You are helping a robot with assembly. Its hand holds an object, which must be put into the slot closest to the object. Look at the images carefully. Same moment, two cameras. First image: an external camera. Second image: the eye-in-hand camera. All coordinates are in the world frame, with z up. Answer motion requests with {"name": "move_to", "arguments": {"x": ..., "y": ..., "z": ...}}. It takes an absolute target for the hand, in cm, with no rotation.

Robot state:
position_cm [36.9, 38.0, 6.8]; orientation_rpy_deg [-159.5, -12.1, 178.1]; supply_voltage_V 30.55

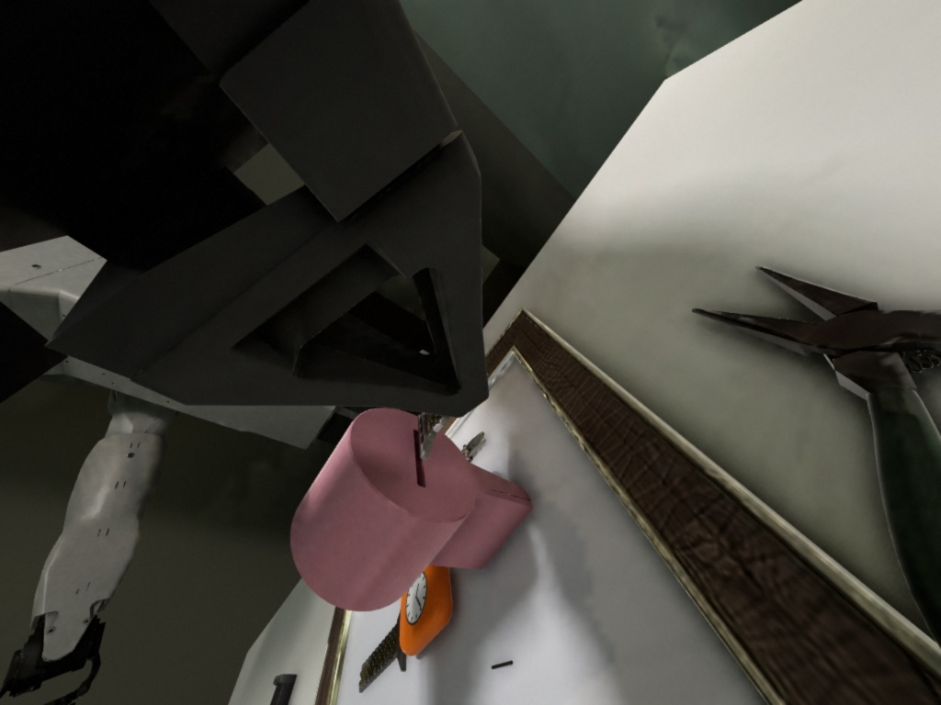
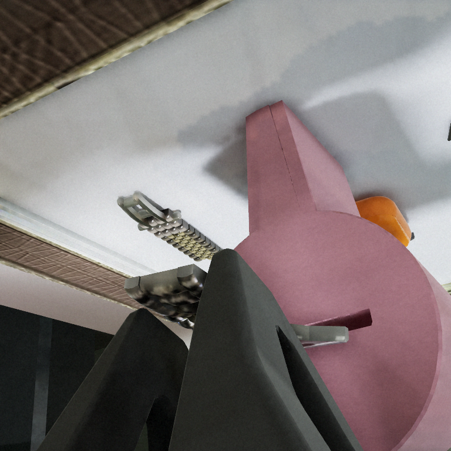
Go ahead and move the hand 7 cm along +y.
{"name": "move_to", "arguments": {"x": 36.9, "y": 45.0, "z": 6.8}}
